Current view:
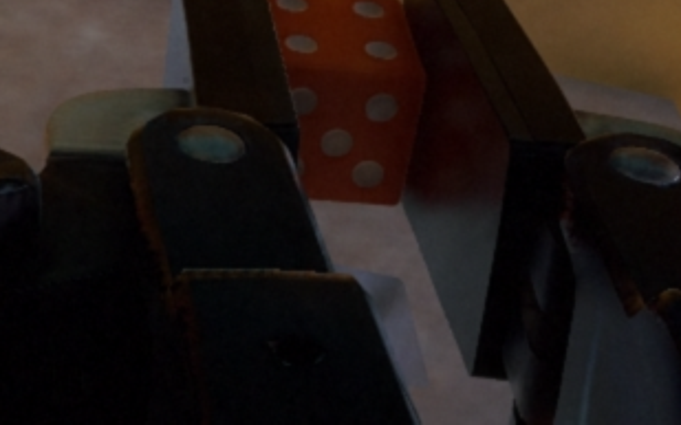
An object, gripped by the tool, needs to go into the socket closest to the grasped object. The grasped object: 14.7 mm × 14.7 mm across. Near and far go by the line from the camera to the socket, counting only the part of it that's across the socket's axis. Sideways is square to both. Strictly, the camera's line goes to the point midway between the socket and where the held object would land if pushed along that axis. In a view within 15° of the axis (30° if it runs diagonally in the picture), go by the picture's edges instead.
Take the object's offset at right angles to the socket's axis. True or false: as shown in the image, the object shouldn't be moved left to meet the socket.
True

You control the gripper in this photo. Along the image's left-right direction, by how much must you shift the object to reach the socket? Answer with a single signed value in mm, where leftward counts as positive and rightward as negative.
-8.2 mm

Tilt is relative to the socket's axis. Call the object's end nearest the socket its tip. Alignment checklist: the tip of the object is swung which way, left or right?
right

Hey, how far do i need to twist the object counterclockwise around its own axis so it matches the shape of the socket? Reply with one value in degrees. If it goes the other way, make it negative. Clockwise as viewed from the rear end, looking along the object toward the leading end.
0

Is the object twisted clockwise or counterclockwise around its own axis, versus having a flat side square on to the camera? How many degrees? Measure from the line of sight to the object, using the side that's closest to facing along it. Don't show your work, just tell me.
13° counterclockwise

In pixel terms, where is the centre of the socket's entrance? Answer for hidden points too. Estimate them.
(339,316)

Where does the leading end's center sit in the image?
(311,158)

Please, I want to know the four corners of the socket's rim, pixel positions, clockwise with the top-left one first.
(253,247), (402,278), (431,390), (269,357)

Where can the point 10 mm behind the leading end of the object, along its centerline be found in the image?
(328,70)

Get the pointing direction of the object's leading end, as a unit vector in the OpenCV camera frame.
[-0.08, 0.89, 0.45]

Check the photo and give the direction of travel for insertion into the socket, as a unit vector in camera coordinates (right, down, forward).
[-0.24, 0.85, 0.46]

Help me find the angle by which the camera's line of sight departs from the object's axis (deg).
56

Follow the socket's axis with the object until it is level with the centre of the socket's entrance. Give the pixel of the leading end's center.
(259,289)
